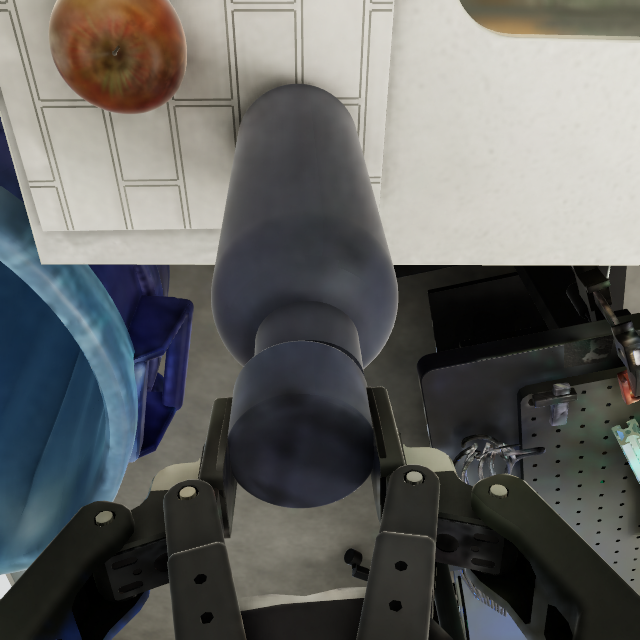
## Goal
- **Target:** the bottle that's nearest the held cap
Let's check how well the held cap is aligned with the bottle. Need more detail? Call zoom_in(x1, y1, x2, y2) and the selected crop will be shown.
zoom_in(200, 280, 440, 520)
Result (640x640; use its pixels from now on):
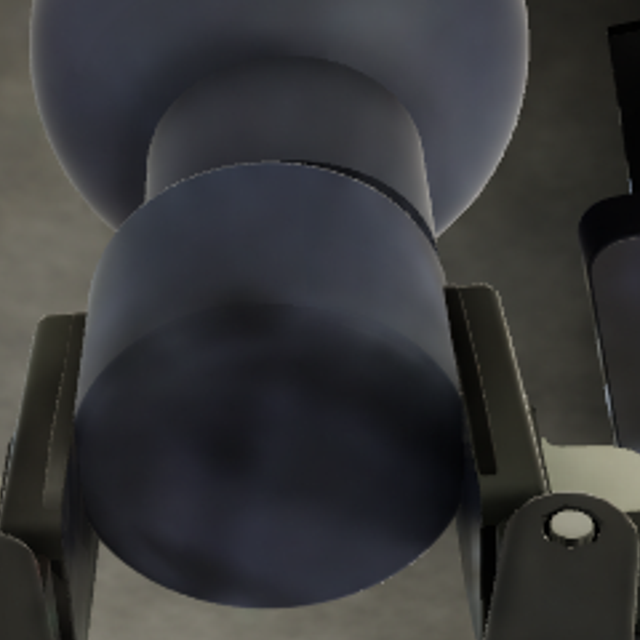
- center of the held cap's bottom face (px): (269, 309)
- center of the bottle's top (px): (291, 278)
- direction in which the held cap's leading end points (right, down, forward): [-0.04, -0.50, 0.86]
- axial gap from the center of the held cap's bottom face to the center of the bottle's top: 6.2 mm
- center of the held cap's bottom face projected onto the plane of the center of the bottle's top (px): (268, 273)
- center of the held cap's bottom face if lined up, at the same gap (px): (292, 313)
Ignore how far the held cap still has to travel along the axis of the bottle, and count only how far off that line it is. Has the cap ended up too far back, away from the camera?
No
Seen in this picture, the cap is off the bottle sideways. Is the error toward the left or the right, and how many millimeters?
Toward the left, 2.8 mm
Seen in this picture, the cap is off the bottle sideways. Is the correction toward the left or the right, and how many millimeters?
Toward the right, 2.8 mm
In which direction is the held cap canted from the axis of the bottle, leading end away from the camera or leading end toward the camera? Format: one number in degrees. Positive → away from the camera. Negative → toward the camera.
6.2
